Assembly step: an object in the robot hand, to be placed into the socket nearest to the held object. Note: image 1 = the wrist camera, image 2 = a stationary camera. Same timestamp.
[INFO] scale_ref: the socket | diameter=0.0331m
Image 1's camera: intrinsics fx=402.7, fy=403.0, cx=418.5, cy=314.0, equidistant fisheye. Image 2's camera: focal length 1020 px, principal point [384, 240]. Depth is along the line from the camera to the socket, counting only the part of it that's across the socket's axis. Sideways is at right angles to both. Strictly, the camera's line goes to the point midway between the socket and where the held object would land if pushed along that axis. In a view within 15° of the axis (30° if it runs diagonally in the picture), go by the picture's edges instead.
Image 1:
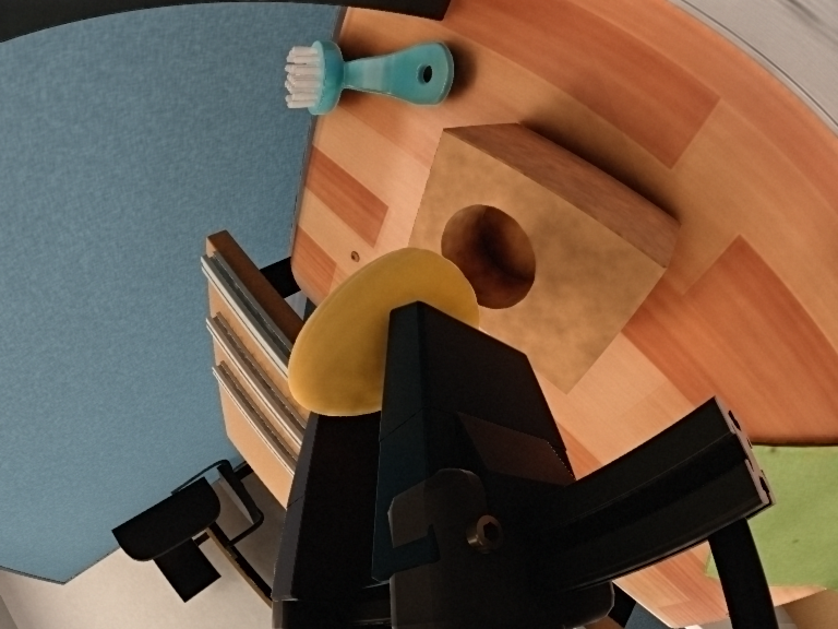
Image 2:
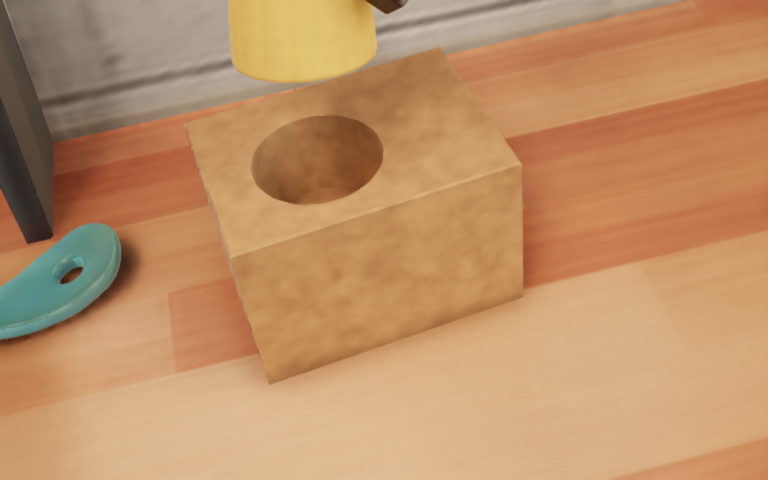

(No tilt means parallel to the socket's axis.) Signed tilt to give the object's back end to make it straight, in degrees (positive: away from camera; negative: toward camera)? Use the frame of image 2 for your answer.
-13°
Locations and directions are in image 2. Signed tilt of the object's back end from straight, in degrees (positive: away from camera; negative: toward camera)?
+13°
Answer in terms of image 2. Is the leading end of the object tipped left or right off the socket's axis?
Left
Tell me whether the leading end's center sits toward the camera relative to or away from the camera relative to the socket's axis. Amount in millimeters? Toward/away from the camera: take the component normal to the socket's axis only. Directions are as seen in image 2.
Toward, 2.6 mm
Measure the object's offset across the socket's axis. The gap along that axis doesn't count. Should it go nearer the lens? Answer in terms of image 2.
No
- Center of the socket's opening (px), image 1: [485, 258]
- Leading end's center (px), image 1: [419, 311]
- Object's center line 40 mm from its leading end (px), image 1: [308, 384]
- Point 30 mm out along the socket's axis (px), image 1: [423, 296]
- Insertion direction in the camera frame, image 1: [0.63, -0.41, 0.66]
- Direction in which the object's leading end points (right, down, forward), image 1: [0.47, -0.32, 0.82]
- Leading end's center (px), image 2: [304, 55]
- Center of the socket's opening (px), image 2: [317, 157]
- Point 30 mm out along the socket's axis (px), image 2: [296, 59]
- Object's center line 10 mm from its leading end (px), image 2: [300, 12]
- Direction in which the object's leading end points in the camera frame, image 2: [0.07, 0.85, 0.53]
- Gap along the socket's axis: 32.3 mm
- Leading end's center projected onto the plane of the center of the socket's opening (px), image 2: [325, 163]
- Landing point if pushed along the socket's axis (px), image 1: [485, 268]
